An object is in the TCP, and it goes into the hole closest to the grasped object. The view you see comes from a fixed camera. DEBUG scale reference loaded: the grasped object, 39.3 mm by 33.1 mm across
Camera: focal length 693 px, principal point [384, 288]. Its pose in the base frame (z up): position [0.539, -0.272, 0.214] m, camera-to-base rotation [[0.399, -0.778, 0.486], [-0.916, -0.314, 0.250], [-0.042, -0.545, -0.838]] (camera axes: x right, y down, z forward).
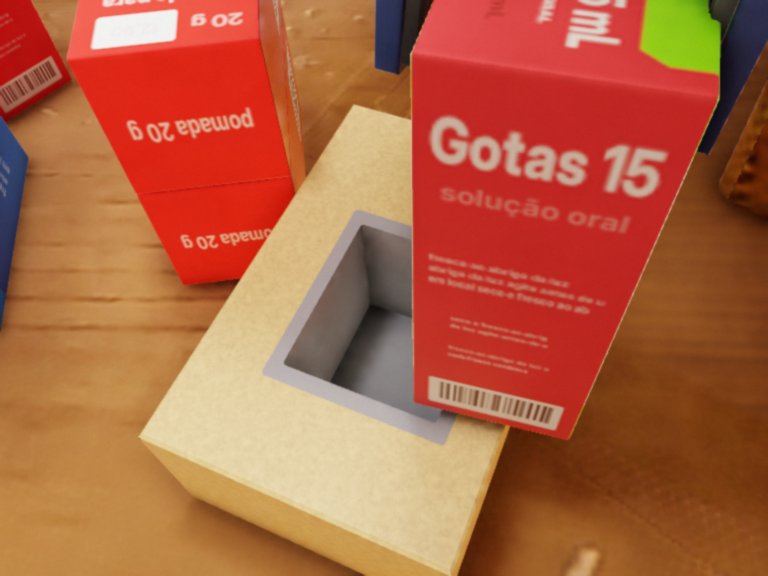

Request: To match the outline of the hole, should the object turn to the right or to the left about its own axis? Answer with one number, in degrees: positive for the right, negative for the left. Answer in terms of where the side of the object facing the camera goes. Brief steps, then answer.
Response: Across its bottom, its midline runs from [434, 328] to [580, 360]
Matched to the hole, that would run from [437, 320] to [578, 368]
So it's rolled about 7° to the right
=> -7

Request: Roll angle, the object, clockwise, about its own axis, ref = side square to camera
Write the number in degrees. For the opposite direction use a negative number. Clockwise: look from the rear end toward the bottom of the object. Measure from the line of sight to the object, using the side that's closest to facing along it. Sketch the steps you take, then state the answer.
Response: Across its bottom, its midline runs from [434, 328] to [580, 360]
Square to the camera, that would run from [434, 329] to [580, 360]
So it's rolled about 1° clockwise
=> 1

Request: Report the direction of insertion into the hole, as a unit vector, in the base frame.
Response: [0.00, 0.00, -1.00]

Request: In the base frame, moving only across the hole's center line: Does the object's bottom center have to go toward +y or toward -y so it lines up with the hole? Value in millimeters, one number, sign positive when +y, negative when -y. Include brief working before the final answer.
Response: Move to the right ≈ -25.9 mm, along [0.29, -0.96, 0.00]
Move away from the viewer ≈ 6.9 mm, along [0.96, 0.29, 0.00]
y: -25.9 × -0.96 + 6.9 × 0.29 = 26.9 mm
=> 26.9

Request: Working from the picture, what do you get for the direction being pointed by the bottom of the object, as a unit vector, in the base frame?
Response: [-0.04, -0.01, -1.00]

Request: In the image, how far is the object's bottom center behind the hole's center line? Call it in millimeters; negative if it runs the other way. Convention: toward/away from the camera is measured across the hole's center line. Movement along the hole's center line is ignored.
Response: -6.9

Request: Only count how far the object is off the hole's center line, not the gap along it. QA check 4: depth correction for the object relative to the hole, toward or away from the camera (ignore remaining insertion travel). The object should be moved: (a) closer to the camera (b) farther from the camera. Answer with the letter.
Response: b

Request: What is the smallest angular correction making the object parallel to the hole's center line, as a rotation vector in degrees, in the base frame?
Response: [1, -2, 0]

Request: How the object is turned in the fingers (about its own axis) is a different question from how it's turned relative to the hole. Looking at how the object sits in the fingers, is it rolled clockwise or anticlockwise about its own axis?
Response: Anticlockwise

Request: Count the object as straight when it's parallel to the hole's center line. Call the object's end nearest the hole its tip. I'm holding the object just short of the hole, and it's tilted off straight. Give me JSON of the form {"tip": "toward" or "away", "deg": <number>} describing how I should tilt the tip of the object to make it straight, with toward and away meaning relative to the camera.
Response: {"tip": "away", "deg": 3}

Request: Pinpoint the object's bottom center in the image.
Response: [506, 344]

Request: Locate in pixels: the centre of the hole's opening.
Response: [395, 314]

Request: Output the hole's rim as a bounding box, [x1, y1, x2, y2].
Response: [282, 223, 500, 423]

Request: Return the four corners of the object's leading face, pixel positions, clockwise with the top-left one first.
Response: [453, 262], [590, 290], [568, 441], [412, 403]

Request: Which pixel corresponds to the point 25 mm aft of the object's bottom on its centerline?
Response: [519, 278]

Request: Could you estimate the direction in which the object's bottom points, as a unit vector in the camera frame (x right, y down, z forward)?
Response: [0.04, 0.58, 0.81]

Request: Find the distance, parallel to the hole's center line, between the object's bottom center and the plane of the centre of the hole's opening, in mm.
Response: 2.4 mm

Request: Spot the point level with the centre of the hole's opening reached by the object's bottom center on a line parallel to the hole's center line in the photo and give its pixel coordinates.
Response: [504, 349]
